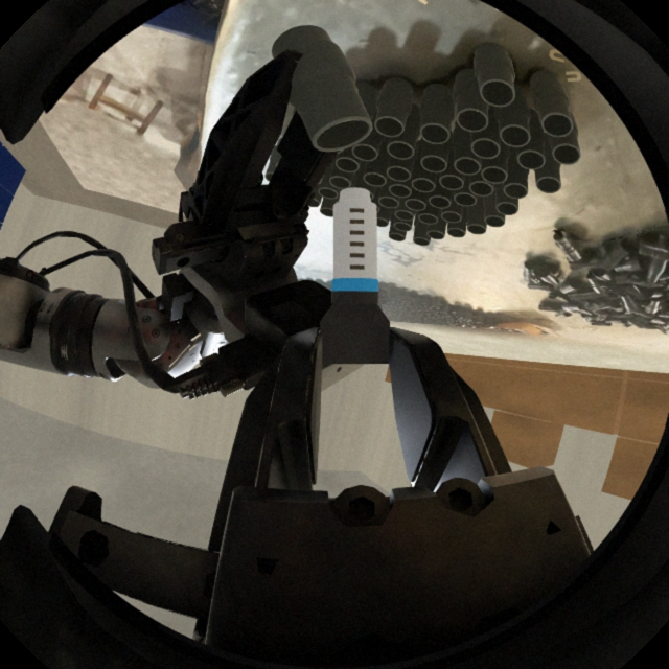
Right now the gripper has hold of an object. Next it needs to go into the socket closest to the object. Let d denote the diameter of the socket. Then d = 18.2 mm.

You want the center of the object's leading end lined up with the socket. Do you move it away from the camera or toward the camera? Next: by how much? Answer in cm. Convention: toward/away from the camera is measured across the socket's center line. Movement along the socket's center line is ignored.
0.77 cm toward
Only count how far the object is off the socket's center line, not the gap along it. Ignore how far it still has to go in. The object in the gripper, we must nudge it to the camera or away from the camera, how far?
To the camera, 7.7 mm.
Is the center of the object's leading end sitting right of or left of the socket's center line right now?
left
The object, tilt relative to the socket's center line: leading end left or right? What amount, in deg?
19° right
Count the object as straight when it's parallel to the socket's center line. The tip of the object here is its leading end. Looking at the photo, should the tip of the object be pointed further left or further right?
It should be pointed further left.
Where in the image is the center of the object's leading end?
(354,192)
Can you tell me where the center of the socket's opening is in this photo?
(343,136)
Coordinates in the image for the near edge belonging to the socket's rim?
(338,123)
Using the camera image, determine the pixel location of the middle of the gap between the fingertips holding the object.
(354,333)
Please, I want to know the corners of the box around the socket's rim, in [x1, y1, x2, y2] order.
[316, 120, 369, 150]
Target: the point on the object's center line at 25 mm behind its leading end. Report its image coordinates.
(355,264)
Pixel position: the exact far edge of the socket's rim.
(347,147)
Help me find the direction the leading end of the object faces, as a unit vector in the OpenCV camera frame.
[0.00, -0.99, -0.13]
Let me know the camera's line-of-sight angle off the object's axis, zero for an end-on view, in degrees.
71
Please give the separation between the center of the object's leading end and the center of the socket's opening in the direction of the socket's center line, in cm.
1.81
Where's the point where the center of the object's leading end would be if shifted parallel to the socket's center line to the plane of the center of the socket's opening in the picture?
(337,149)
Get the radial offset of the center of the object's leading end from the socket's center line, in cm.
0.85
